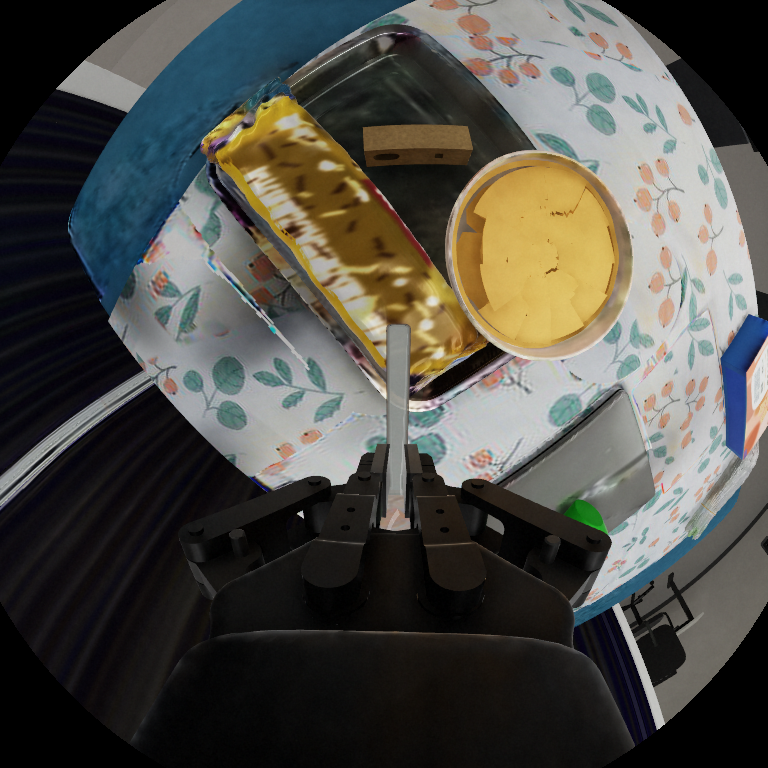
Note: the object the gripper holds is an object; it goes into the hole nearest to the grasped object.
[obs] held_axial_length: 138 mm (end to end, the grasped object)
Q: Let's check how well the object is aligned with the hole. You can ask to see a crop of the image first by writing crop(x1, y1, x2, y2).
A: crop(230, 70, 590, 430)
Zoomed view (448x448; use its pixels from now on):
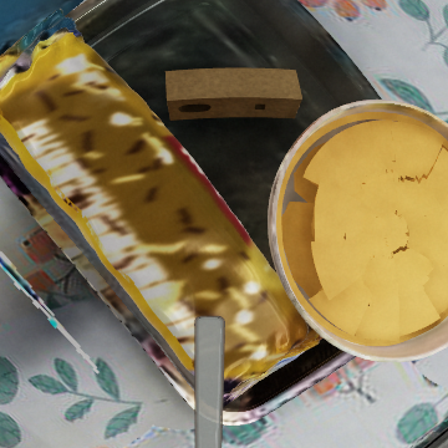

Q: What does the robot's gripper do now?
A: Tilt the object's back end 4 degrees right, pivoting on its leading end. Shift the object 5.5 mm away from the camera. Then guide it straight in.
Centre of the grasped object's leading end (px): (209, 315)
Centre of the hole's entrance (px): (194, 108)
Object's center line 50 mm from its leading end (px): (208, 441)
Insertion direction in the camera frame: [-0.06, -0.99, -0.11]
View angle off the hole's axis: 54 degrees
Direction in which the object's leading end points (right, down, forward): [0.01, -1.00, -0.10]
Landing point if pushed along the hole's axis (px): (194, 101)
